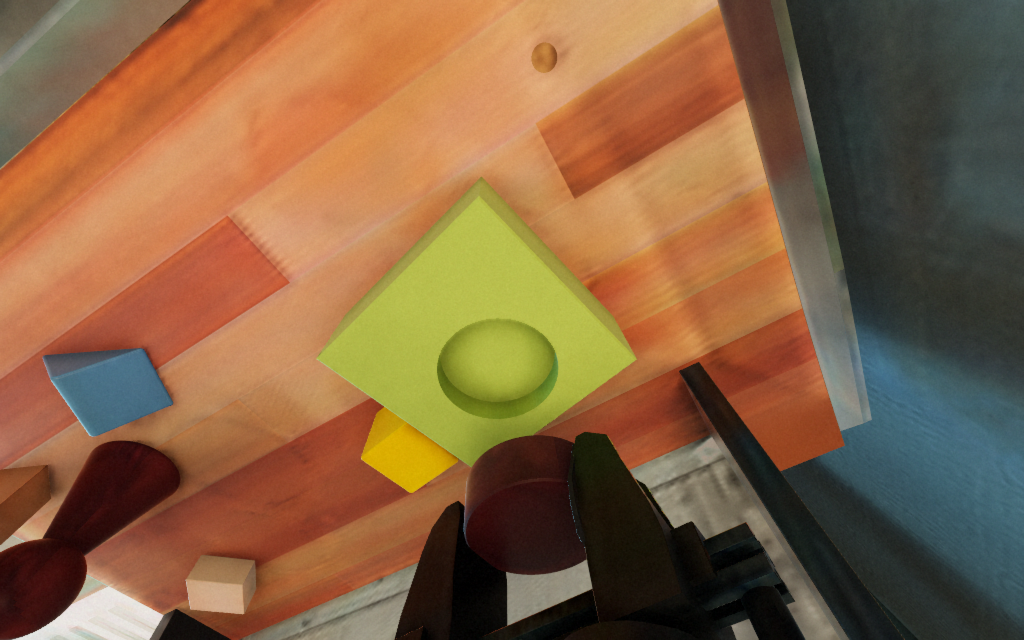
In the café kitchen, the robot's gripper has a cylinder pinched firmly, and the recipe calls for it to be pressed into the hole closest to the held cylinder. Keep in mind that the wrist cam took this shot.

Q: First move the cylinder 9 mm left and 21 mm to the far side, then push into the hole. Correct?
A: Not yet. That move goes the wrong way. Move the cylinder 9 mm left and 21 mm to the near side. Then slide it straight in.
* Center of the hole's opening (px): (498, 372)
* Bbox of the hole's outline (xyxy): [437, 318, 558, 418]
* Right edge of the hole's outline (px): (558, 367)
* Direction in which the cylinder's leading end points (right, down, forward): [-0.05, -0.47, 0.88]
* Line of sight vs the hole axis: 35 degrees
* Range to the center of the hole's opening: 14.8 cm
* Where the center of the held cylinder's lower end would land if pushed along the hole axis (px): (525, 417)
